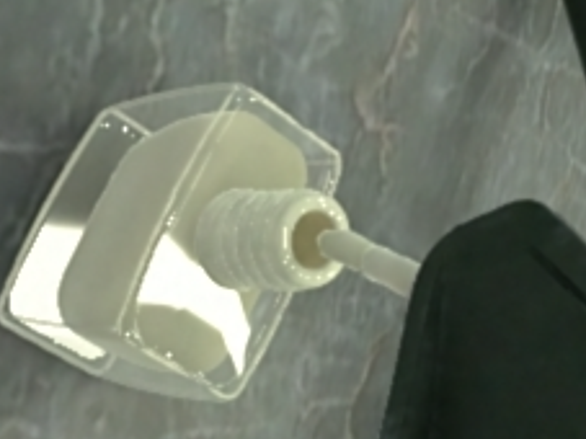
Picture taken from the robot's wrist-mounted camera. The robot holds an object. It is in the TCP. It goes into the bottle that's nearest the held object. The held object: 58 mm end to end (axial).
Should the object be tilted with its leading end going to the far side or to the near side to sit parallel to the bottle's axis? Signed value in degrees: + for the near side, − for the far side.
9
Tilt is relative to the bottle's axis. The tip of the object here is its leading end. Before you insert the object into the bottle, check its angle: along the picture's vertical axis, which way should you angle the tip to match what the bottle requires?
Down
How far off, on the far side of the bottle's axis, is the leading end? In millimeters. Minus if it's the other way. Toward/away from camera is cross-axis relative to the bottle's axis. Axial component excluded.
-0.4
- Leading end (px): [325, 237]
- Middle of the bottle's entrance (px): [315, 240]
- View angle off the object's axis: 35°
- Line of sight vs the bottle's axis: 40°
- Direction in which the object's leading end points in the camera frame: [-0.59, -0.20, 0.78]
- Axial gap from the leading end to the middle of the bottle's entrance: 2.3 mm
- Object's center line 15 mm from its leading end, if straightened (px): [418, 236]
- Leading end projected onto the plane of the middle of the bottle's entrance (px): [312, 238]
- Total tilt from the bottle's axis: 17°
